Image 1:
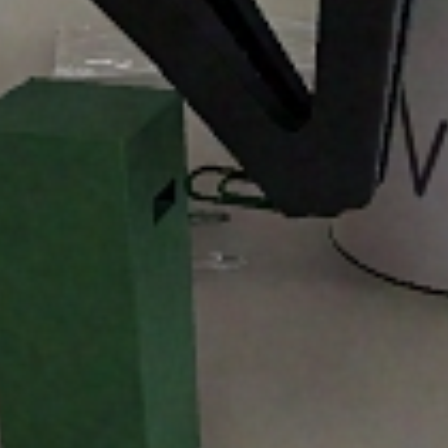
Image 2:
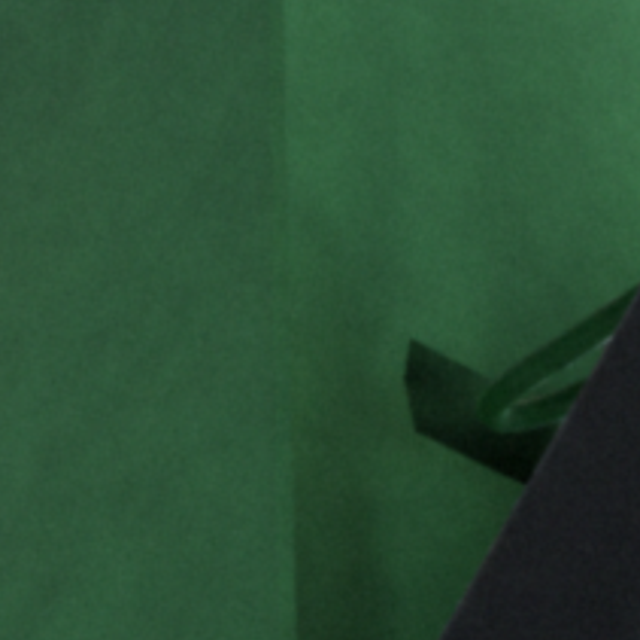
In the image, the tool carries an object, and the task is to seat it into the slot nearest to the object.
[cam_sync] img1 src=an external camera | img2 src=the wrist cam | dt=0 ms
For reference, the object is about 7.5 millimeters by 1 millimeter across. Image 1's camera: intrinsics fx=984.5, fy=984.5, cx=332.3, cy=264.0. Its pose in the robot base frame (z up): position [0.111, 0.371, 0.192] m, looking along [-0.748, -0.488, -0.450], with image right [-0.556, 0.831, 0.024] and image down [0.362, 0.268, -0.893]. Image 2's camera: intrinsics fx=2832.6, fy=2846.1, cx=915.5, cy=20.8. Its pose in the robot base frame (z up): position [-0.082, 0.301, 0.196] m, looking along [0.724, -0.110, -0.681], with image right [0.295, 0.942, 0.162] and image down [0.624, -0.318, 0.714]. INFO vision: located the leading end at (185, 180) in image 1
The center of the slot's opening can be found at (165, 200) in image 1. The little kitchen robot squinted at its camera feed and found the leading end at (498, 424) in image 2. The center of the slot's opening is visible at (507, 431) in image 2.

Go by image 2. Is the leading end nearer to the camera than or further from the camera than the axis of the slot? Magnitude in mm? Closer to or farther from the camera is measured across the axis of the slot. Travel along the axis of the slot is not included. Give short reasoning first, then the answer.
Image 2: leading end at (498, 424), slot at (507, 431)
Image 1: leading end at (185, 180), slot at (165, 200)
Let g be the gap along the axis, d the offset away from image 2's camera, and s the offset downward in image 2
s ≈ -0.4 mm
In image 2 it looks -0.1 mm out along the axis: 0.83 g + 0.55 d = -0.1
In image 1 it looks -3.6 mm across the axis (down is positive): 0.94 d - 0.35 s = -3.6
Solving: g = 2.5 mm, d = -4.0 mm
So: nearer, 4.0 mm
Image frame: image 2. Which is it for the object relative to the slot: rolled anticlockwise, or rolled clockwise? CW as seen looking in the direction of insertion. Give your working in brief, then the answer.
Across its leading end, its midline runs from (493, 412) to (503, 436)
Matched to the slot, that would run from (497, 413) to (499, 435)
So it's rolled about 27° anticlockwise
So: anticlockwise
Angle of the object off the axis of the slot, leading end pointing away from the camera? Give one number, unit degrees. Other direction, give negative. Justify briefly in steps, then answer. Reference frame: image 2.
If it were straight, the object would be seen about 56° from end-on
It's seen about 59° from end-on
Its back end leans 59 - 56 = 3° further from the camera, so its leading end points nearer to the camera
So: -3
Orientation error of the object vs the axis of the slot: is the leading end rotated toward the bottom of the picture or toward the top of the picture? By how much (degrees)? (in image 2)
up, 1 degree
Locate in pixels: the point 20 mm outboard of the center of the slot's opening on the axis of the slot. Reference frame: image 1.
(285, 213)
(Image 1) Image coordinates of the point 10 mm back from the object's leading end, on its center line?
(244, 188)
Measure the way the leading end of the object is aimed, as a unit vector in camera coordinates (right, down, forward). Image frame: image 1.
[-0.97, -0.14, 0.20]
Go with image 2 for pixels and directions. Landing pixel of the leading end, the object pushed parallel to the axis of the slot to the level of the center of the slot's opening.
(452, 455)
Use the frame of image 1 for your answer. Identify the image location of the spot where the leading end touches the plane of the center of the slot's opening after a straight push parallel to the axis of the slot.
(170, 179)
